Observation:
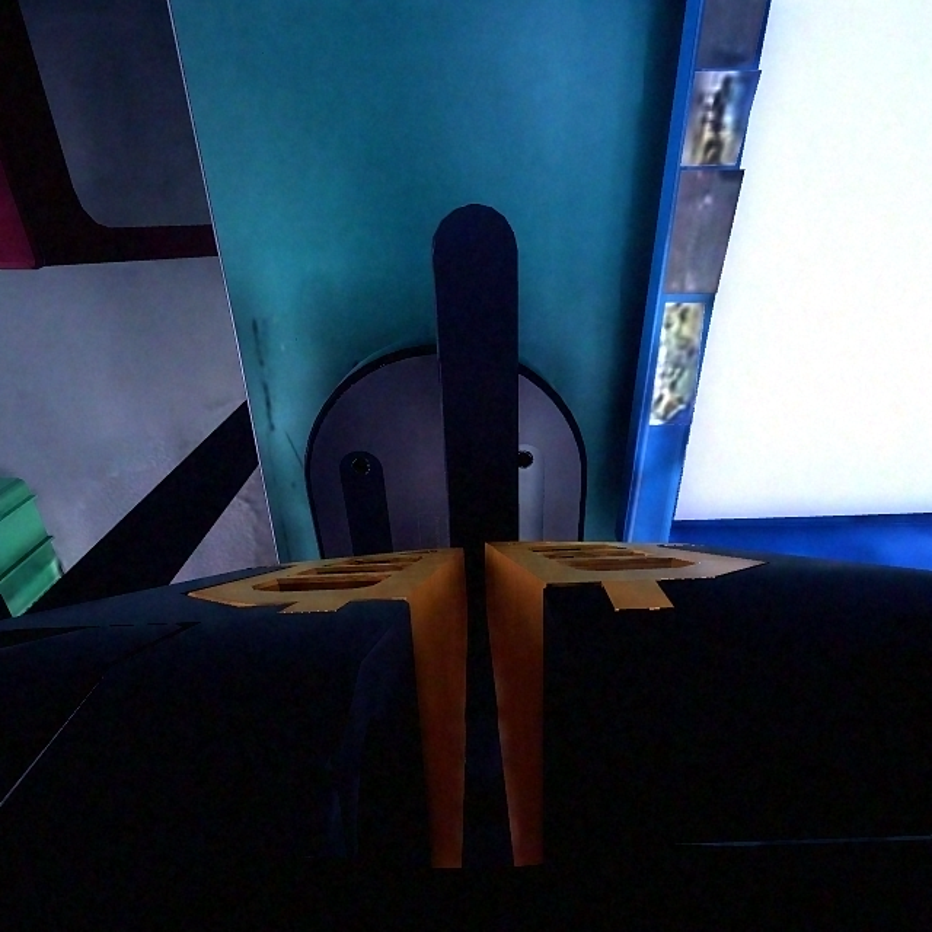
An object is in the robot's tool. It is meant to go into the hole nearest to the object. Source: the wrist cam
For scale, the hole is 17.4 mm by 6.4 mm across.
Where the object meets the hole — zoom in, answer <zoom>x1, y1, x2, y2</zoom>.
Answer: <zoom>380, 620, 690, 930</zoom>
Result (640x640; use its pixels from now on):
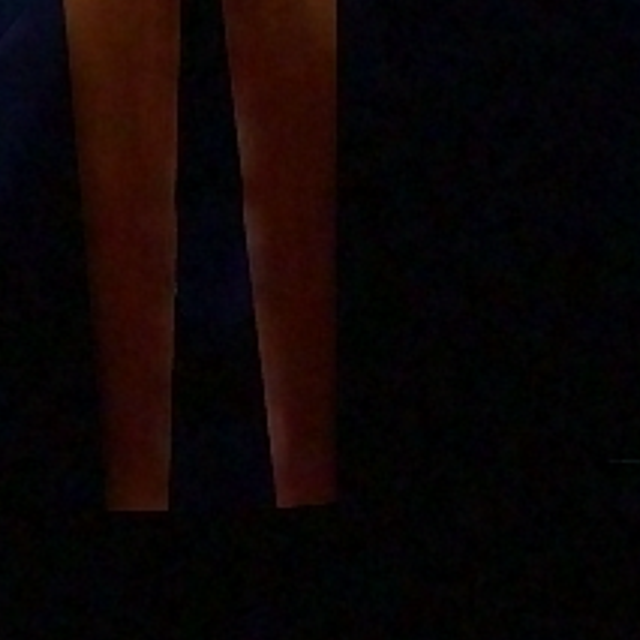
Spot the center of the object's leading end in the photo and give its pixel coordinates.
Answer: [233, 318]
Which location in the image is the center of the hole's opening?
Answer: [238, 384]
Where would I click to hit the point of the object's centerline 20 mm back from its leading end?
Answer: [228, 185]
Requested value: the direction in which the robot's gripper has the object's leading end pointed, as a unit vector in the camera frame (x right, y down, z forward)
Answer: [0.04, 0.91, 0.41]
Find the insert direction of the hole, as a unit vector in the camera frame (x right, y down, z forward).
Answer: [0.04, 0.62, 0.78]
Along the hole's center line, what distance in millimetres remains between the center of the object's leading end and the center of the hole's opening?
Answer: Hard to tell when looking along the axis: probably 0 to 15 mm. A side view would help.
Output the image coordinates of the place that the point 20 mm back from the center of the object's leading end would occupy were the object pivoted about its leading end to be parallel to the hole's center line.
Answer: [233, 281]
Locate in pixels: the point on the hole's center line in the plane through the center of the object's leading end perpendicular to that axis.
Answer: [239, 370]
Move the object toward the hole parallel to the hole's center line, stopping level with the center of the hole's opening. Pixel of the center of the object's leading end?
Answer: [233, 334]
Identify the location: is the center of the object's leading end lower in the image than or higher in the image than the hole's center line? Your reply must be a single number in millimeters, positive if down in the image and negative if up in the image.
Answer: -4.9
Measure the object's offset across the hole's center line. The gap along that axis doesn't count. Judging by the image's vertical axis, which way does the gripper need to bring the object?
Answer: Down
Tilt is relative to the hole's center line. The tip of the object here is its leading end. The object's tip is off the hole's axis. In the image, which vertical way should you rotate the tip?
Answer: Up
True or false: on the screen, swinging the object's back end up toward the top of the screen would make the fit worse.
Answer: True
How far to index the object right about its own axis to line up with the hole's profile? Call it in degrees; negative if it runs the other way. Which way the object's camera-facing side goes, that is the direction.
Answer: -14
